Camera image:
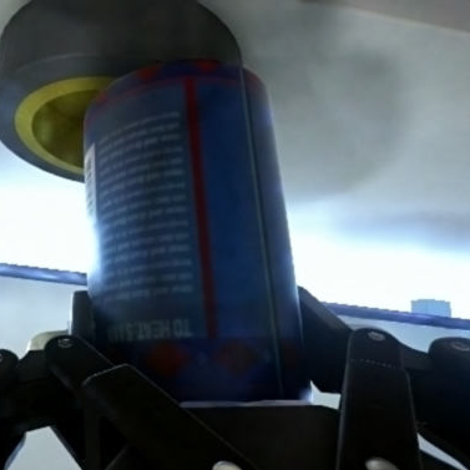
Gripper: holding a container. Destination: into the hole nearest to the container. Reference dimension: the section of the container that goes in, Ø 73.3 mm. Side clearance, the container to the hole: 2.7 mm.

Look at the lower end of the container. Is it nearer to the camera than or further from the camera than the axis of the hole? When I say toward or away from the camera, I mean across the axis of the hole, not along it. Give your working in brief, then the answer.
Leading end at (173, 121), hole at (111, 139)
Gap along the axis ≈ 8.8 mm
Pushed straight in, it lands at (175, 101)
Its miss has a component of 41.6 px nearer to the camera
Scale that way ≈ 1.22 px/mm
Offset = 41.6 / 1.22 = 34.1 mm
So: Nearer
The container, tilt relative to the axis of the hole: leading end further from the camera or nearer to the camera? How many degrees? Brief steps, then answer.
Leading end at (173, 121)
50 mm back along its center line: (182, 238)
If it were straight, that would be at (164, 238)
The difference has a component of 0.9 px nearer to the camera
At about 0.82 px/mm, that's 0.9 / 0.82 = 1.1 mm
Its back end leans asin(1.1 / 50) = 1° that way, so its leading end points further from the camera
So: Further, 1°
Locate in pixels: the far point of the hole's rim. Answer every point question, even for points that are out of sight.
(112, 173)
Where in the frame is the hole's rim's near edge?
(110, 89)
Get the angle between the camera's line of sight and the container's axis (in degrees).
58°
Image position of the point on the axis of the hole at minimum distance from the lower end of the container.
(110, 155)
